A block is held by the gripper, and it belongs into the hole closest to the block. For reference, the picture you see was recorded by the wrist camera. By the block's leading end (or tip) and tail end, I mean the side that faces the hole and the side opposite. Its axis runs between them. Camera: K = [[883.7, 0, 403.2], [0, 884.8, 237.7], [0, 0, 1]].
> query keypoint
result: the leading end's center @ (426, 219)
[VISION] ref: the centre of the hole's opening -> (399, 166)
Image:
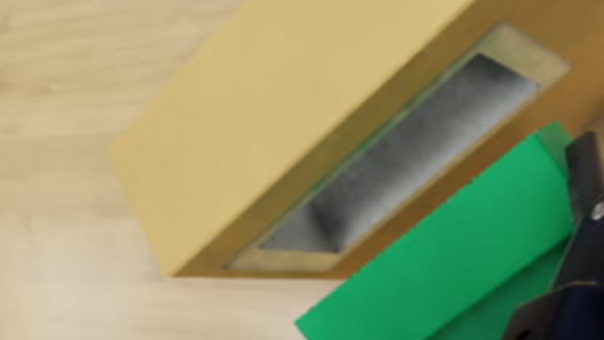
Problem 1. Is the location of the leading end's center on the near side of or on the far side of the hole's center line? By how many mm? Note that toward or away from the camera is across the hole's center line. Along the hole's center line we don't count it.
Near side, 2.5 mm
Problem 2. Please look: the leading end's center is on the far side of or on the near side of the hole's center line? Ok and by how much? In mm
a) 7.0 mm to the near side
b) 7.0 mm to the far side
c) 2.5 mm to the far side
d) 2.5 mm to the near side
d
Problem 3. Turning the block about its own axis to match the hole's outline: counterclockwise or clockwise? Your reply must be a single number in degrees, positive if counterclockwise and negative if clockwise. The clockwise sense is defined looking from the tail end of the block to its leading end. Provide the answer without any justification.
1
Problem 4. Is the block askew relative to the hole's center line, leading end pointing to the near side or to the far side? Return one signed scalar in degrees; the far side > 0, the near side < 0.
-18
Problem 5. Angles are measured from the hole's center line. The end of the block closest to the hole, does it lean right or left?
It leans left.
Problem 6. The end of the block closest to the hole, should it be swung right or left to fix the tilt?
It should be swung right.
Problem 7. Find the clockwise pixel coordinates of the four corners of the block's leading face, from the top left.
(291, 323), (532, 132), (557, 119), (346, 285)
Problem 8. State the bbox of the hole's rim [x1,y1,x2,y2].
[254, 51, 541, 253]
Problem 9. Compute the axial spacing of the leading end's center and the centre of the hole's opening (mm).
14.5 mm
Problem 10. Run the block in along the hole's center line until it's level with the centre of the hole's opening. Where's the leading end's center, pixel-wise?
(393, 165)
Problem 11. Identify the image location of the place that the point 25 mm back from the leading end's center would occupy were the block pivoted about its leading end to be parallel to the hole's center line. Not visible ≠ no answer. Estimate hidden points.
(487, 320)
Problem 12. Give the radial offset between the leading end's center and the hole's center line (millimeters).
2.7 mm
